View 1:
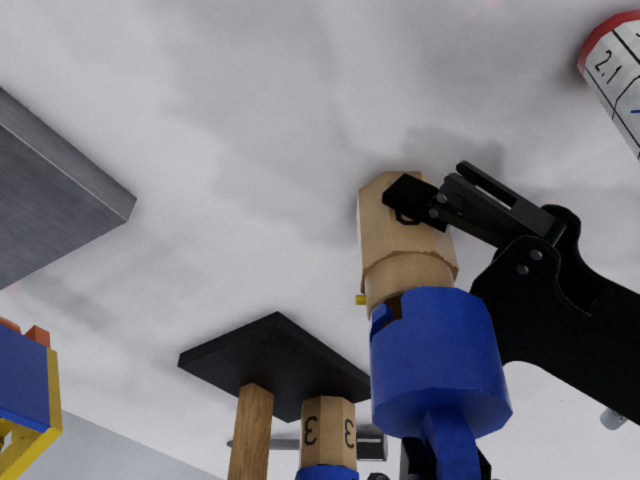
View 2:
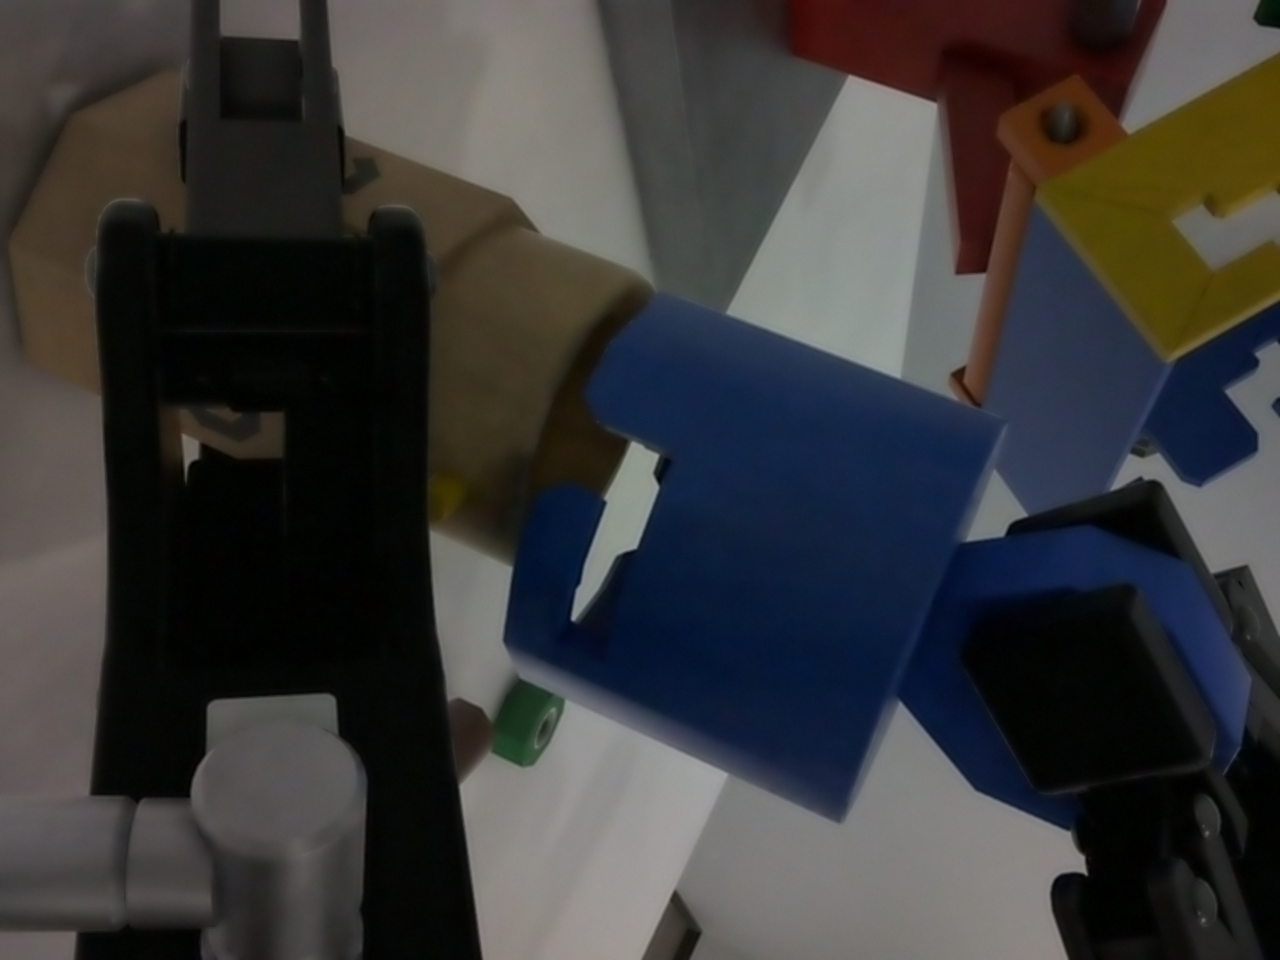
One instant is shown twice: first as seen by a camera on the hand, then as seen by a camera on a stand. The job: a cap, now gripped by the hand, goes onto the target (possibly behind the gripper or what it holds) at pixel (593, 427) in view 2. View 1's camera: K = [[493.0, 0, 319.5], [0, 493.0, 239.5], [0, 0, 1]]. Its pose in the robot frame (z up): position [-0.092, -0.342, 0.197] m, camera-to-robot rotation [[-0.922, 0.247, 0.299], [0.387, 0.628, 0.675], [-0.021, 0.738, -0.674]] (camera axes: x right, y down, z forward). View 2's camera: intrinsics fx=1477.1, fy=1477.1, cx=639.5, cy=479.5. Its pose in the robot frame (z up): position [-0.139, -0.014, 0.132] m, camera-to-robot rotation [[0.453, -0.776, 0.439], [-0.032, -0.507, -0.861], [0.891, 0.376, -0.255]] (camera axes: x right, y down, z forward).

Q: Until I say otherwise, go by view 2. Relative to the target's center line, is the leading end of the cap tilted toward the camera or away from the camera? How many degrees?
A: toward, 1°
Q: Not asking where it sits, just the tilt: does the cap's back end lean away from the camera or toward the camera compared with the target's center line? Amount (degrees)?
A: away, 1°
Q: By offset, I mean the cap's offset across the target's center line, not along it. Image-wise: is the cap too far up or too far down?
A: Too far down
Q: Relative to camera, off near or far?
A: Near
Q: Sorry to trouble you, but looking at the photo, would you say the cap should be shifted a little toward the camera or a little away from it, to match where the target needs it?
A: away
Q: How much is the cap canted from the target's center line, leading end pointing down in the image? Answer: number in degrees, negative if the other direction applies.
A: +1
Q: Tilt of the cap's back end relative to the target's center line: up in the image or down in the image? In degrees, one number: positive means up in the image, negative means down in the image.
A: +1
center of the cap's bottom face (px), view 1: (428, 321)
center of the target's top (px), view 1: (412, 315)
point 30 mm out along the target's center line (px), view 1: (420, 381)
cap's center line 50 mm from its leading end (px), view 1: (444, 444)
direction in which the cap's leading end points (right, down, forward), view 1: [0.04, -0.74, 0.68]
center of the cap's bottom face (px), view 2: (603, 485)
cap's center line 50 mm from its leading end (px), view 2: (1004, 651)
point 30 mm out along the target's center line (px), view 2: (820, 521)
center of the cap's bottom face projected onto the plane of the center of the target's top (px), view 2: (569, 470)
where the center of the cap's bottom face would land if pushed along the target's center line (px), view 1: (426, 312)
